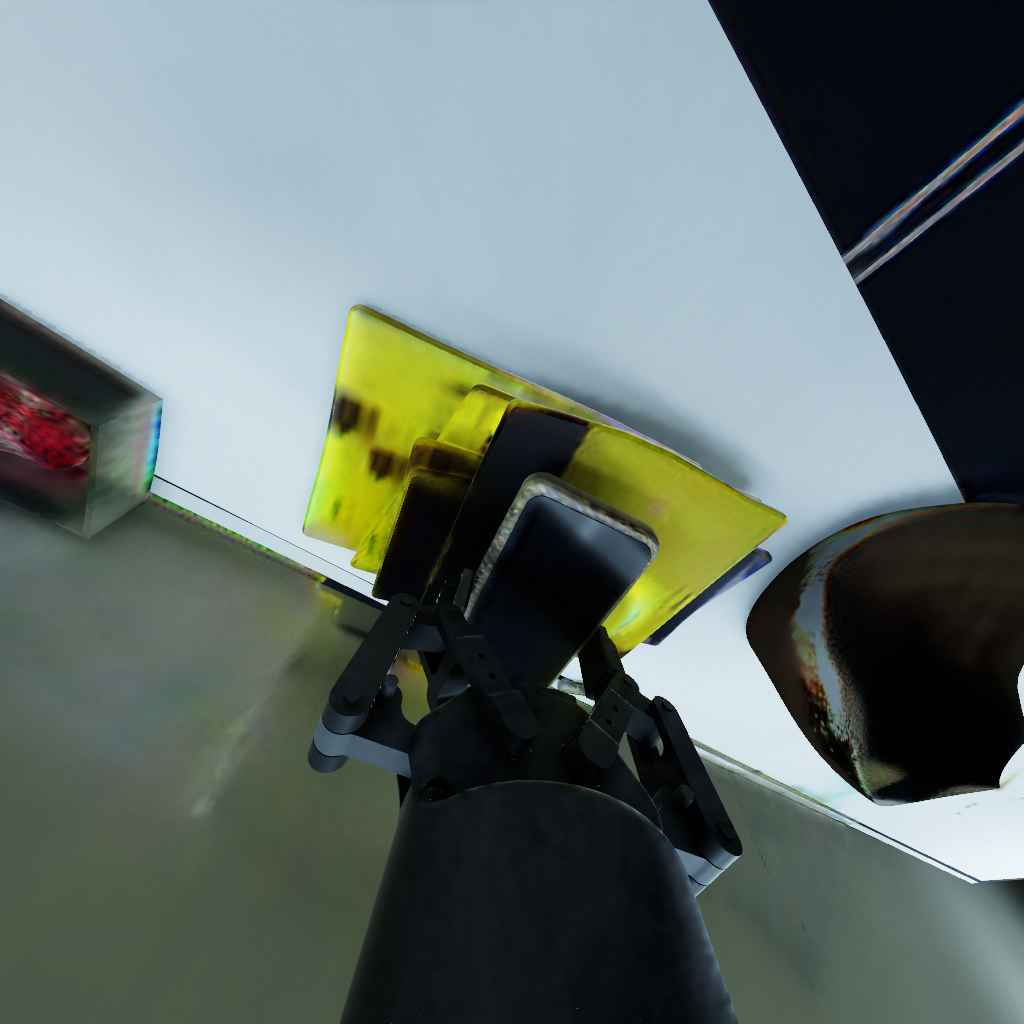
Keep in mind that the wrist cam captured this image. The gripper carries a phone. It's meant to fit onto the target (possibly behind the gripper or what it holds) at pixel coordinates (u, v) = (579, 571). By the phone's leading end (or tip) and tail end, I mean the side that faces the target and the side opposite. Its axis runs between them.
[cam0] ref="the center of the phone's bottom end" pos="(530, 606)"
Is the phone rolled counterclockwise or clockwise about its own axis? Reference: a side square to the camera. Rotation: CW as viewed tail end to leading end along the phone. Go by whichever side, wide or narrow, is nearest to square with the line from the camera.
clockwise

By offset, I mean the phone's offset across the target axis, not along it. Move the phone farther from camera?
Yes

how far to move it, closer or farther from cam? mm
farther, 8.0 mm

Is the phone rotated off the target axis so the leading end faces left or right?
right

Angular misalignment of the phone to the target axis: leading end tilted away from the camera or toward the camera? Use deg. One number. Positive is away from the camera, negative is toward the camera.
10.4

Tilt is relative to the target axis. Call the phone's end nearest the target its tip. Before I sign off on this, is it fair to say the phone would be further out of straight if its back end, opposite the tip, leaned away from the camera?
No

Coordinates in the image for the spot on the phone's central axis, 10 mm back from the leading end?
(529, 619)

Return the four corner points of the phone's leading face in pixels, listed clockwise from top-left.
(531, 464), (668, 529), (529, 702), (429, 663)

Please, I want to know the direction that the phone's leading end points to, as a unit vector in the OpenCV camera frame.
[0.10, -0.46, 0.88]

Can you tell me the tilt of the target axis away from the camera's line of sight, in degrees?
47.9°

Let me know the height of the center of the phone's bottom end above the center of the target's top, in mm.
31.4 mm

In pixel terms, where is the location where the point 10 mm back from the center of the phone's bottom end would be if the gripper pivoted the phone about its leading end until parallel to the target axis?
(530, 621)

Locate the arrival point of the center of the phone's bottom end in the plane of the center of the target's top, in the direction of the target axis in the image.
(529, 567)

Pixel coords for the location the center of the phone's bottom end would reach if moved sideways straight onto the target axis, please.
(586, 611)
